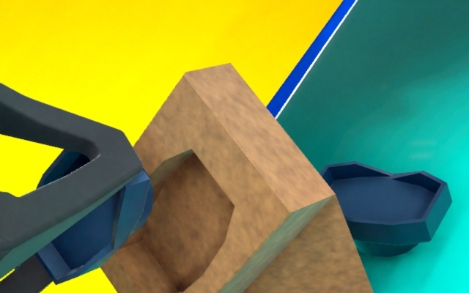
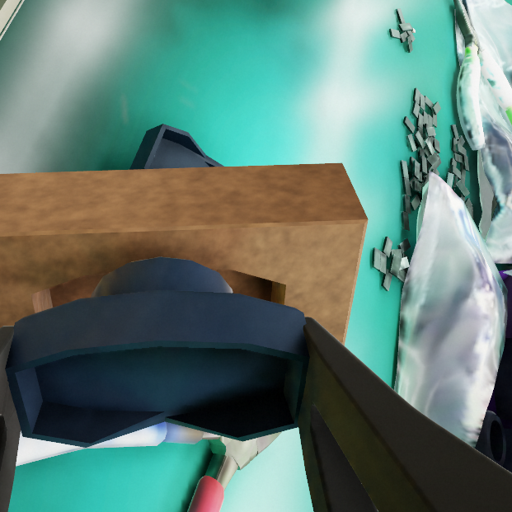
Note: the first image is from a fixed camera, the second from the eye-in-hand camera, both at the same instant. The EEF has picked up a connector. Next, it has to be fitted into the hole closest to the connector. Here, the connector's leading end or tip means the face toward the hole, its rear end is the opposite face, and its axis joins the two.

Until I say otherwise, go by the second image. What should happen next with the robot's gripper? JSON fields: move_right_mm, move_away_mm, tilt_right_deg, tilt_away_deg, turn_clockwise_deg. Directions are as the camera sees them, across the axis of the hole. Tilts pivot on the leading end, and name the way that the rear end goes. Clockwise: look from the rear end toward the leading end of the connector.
{"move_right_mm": -0.2, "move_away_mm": 16.5, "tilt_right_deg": 0, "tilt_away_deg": -1, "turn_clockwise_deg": 0}
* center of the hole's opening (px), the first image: (169, 230)
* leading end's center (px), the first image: (126, 193)
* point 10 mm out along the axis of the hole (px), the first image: (147, 238)
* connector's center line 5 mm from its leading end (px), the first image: (115, 197)
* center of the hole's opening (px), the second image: (161, 324)
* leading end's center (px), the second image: (162, 295)
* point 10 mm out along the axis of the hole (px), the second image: (161, 361)
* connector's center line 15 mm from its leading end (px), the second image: (162, 357)
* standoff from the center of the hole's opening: 6.9 mm
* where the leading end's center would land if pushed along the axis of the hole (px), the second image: (162, 271)
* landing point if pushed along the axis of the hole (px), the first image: (142, 188)
